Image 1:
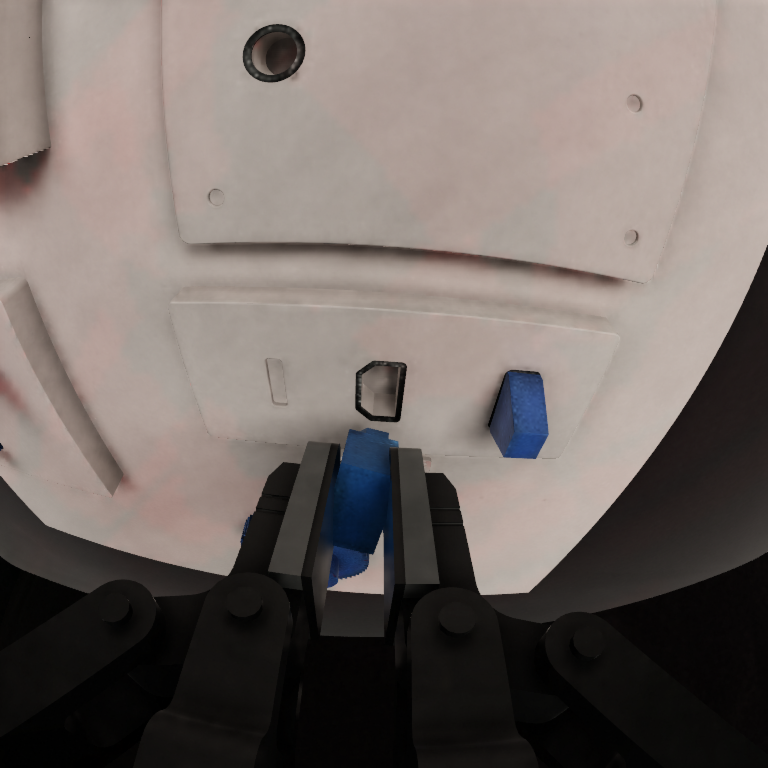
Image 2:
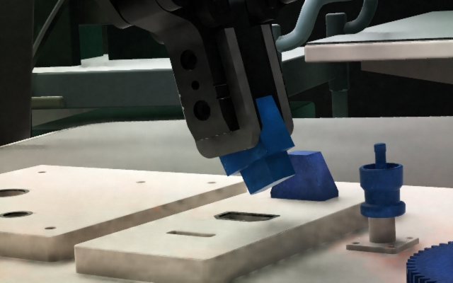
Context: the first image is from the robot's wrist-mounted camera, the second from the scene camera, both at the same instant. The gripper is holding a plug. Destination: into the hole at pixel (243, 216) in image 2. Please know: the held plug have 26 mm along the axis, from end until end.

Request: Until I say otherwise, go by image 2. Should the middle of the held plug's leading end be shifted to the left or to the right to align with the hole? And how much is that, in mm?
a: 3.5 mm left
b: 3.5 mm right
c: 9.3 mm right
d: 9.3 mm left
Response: d
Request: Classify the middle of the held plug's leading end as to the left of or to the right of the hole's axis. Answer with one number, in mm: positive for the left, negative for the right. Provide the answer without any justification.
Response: -9.3
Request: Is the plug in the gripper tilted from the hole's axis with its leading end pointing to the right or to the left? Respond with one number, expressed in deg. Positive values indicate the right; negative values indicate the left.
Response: 20
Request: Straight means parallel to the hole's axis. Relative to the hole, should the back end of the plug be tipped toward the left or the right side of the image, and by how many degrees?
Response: Toward the right side, 20 degrees
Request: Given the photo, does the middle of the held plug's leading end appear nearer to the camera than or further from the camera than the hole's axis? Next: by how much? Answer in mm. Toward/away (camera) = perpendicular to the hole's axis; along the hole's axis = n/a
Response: 9.4 mm nearer
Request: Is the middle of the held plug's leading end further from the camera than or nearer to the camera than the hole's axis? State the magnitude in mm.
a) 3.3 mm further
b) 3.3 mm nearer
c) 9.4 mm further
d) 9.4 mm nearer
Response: d
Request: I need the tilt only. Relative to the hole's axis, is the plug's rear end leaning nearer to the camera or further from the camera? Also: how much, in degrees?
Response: 15 degrees further
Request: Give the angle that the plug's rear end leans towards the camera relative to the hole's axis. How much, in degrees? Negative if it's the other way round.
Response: -15
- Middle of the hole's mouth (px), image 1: (379, 393)
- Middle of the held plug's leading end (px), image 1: (365, 456)
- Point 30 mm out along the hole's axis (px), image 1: (373, 488)
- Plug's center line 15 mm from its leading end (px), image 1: (362, 485)
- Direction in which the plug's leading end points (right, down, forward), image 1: [0.00, -0.28, 0.96]
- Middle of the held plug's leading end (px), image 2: (271, 185)
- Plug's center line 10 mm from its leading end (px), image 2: (258, 157)
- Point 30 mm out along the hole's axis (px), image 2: (238, 125)
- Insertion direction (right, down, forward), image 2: [0.05, 0.99, 0.13]
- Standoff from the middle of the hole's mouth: 11.4 mm
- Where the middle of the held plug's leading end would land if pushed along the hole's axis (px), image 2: (272, 221)
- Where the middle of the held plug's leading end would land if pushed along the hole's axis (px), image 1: (368, 425)
